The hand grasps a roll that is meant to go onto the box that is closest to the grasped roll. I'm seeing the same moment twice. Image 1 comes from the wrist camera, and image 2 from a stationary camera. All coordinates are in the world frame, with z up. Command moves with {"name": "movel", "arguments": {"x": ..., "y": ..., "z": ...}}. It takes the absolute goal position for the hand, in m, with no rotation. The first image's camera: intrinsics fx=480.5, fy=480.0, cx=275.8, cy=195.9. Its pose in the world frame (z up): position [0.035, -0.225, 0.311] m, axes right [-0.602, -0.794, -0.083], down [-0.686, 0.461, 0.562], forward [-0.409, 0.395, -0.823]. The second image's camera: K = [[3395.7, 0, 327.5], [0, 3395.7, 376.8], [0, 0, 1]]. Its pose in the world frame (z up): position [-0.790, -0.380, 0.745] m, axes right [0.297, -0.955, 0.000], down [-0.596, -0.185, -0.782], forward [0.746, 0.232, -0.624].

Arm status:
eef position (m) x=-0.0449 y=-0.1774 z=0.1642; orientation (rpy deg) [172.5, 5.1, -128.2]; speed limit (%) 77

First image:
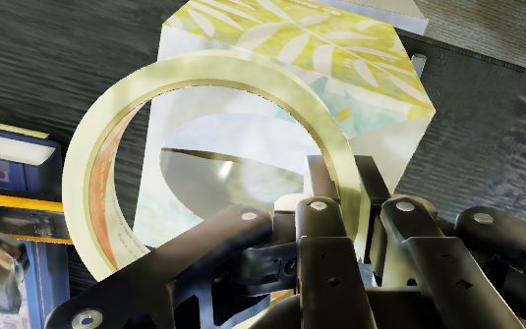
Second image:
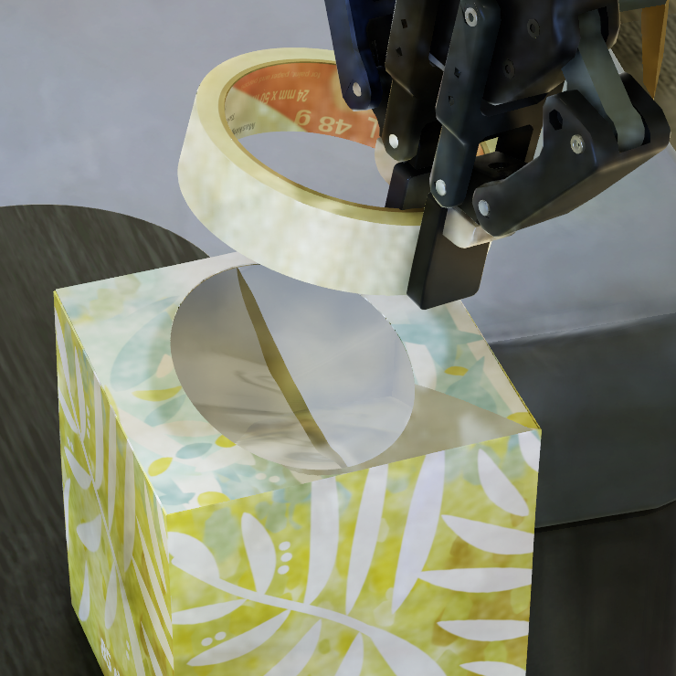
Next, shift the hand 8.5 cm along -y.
{"name": "movel", "arguments": {"x": -0.0449, "y": -0.2624, "z": 0.1642}}
